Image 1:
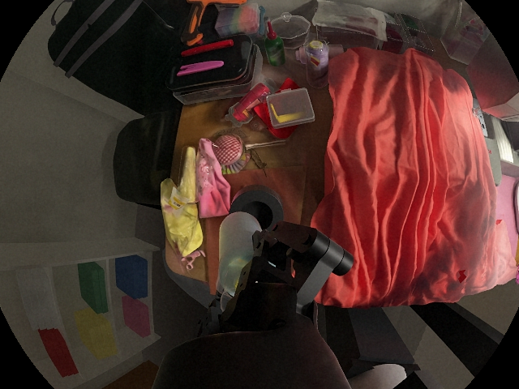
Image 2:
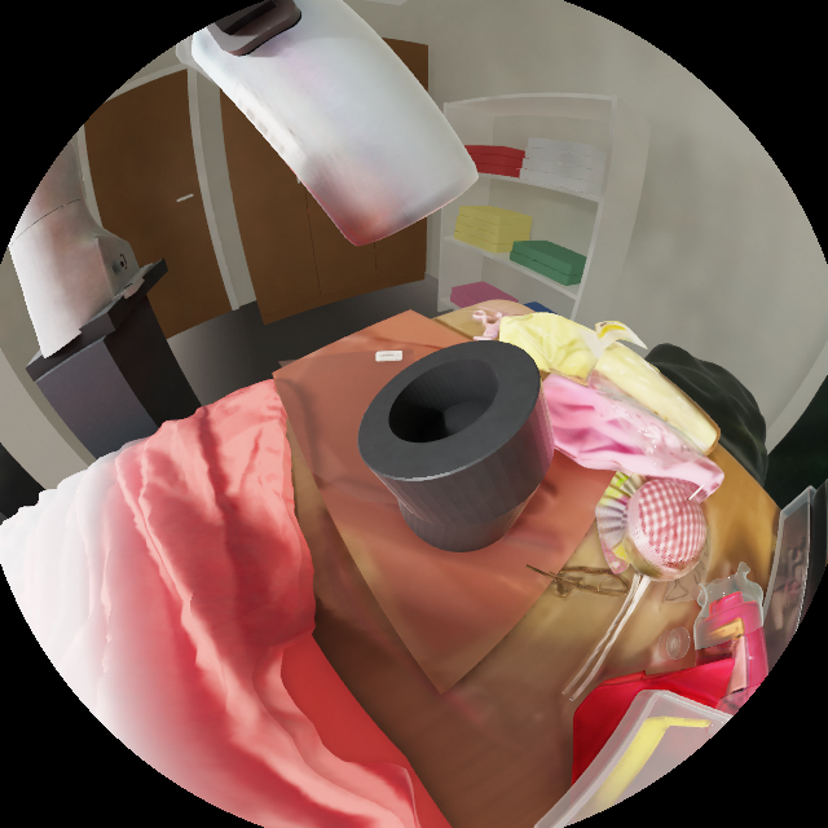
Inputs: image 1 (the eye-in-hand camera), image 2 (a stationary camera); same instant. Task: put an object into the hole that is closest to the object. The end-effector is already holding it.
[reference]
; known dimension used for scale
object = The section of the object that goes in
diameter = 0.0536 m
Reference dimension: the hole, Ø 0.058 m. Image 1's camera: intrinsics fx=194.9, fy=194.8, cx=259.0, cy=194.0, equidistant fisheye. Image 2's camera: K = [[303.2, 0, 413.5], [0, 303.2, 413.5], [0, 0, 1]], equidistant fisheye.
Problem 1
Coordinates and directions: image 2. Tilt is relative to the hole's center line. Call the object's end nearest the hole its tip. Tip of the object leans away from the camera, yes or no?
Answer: Yes
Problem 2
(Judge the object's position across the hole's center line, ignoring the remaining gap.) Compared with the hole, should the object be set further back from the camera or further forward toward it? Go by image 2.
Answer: Further back
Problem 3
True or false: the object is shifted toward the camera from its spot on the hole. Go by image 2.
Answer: True
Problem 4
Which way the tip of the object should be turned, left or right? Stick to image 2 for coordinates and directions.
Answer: It should be turned to the left.
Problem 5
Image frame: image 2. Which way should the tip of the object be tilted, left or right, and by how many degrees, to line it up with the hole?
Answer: Left, 5.5 degrees
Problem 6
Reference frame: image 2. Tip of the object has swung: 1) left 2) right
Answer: 2
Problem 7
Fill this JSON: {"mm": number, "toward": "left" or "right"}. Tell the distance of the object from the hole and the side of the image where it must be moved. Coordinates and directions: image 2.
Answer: {"mm": 26.7, "toward": "left"}
